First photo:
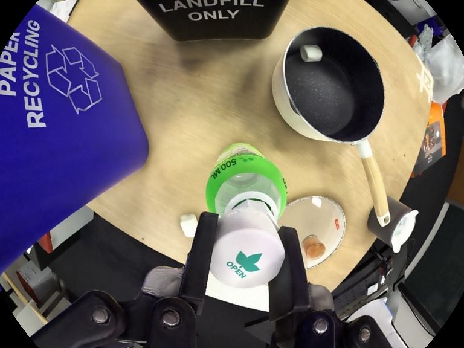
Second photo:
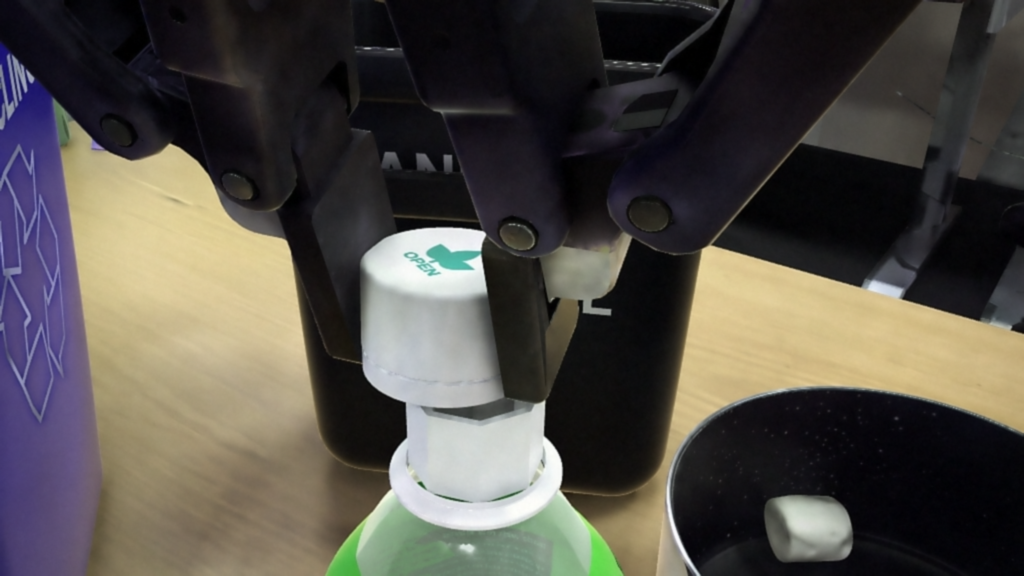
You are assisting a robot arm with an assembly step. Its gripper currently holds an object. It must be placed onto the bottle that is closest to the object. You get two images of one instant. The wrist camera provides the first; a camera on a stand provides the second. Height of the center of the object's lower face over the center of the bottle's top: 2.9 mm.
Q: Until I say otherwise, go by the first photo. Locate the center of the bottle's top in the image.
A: (254, 234)
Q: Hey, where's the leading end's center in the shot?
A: (243, 236)
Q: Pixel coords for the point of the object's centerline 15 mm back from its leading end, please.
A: (246, 254)
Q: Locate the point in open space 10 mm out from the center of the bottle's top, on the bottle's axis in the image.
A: (256, 246)
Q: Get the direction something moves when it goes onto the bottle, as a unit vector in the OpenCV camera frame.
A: [0.01, -0.22, 0.97]
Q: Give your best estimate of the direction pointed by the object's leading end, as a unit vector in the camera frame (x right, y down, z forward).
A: [0.00, -0.17, 0.99]
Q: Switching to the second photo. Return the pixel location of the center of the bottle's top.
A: (476, 383)
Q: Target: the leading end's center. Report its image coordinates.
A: (447, 364)
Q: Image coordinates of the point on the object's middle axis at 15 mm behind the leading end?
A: (448, 288)
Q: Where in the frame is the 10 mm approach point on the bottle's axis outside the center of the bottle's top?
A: (476, 335)
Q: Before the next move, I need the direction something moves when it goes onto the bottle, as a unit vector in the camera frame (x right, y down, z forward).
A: [-0.02, 0.88, 0.47]
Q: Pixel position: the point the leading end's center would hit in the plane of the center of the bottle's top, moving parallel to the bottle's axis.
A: (447, 378)
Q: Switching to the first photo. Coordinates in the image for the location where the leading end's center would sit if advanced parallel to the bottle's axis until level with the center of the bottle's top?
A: (243, 233)
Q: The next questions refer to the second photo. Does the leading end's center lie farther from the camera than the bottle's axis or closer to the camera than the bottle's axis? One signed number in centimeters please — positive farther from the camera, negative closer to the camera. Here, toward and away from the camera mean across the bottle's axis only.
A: 0.19
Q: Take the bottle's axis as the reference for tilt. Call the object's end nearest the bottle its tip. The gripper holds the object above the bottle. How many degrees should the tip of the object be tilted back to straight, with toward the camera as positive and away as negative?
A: -3°
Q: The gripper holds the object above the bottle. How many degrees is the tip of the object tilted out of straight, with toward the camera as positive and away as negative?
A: +3°
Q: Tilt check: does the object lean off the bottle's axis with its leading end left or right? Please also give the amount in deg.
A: 2° left
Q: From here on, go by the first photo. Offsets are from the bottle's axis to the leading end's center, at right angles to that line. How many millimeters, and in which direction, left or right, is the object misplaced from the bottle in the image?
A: 5.3 mm, left
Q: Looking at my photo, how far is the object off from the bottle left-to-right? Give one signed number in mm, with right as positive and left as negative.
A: -5.3 mm
